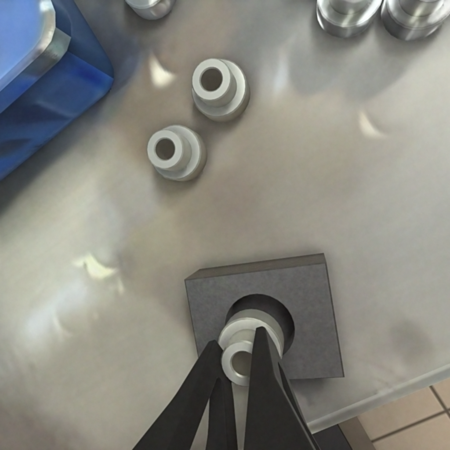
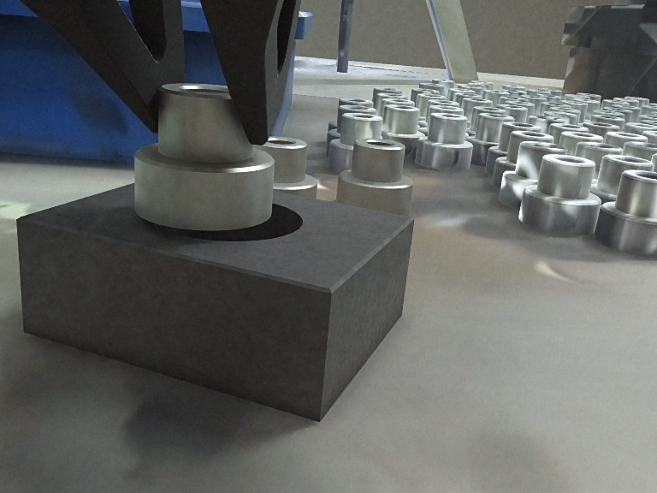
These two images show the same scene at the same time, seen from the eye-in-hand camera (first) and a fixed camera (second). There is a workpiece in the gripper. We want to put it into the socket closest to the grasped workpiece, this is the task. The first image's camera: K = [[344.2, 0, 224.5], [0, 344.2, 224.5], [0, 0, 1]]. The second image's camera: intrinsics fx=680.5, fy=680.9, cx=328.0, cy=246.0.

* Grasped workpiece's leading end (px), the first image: [253, 338]
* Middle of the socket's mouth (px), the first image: [259, 328]
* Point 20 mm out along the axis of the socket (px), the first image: [252, 345]
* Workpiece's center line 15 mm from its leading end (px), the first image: [248, 352]
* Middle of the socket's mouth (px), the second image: [227, 216]
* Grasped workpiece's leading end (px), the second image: [204, 209]
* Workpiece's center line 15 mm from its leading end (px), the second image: [206, 141]
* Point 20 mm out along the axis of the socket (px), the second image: [230, 127]
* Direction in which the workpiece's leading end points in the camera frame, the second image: [-0.08, 0.94, 0.32]
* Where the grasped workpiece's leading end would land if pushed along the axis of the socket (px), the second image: [204, 218]
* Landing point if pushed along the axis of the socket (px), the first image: [253, 337]
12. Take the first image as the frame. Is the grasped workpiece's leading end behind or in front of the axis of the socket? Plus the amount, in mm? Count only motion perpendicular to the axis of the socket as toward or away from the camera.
5.3 mm behind
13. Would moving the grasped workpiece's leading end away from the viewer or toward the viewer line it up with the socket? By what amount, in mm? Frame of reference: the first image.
5.3 mm toward
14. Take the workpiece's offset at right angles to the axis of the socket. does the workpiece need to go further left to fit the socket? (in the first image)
no
